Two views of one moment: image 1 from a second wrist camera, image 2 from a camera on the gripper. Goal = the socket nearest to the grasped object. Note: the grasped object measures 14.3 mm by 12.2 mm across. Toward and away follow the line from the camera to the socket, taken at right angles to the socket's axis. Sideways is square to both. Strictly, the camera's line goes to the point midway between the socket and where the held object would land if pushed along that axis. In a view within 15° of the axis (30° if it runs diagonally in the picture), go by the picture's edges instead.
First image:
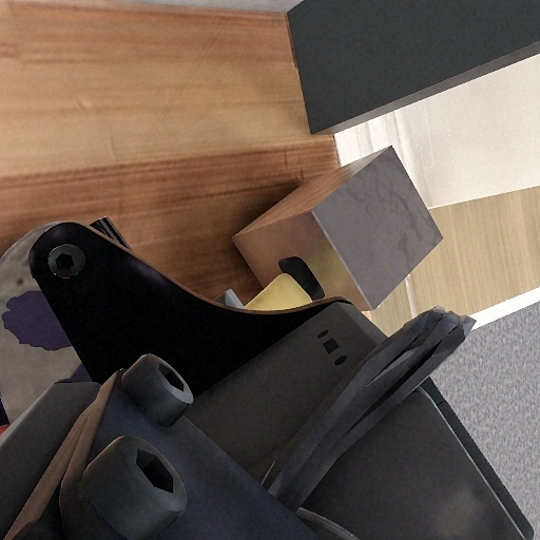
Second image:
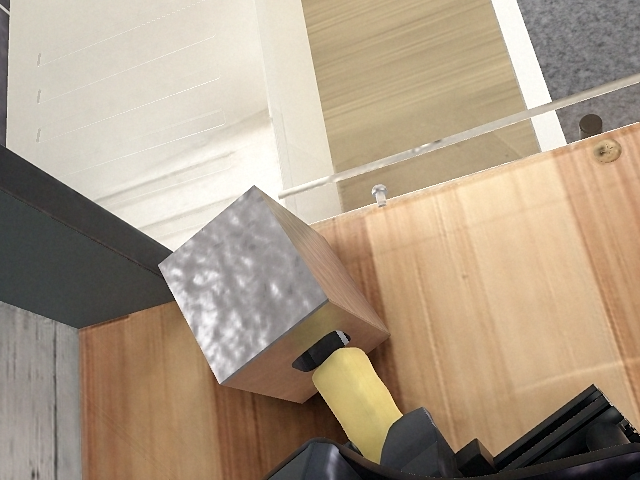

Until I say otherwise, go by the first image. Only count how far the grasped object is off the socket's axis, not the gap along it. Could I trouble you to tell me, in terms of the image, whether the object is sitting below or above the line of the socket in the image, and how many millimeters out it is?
Below, 2 mm
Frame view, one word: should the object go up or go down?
up
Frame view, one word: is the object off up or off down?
down
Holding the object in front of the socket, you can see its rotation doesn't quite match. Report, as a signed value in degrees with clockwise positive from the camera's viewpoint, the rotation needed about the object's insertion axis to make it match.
+19.7 degrees
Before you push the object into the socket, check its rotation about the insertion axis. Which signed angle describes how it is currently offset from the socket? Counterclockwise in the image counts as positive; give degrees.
+19.7°
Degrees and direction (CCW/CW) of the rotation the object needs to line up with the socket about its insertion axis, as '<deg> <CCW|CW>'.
19.7 CW
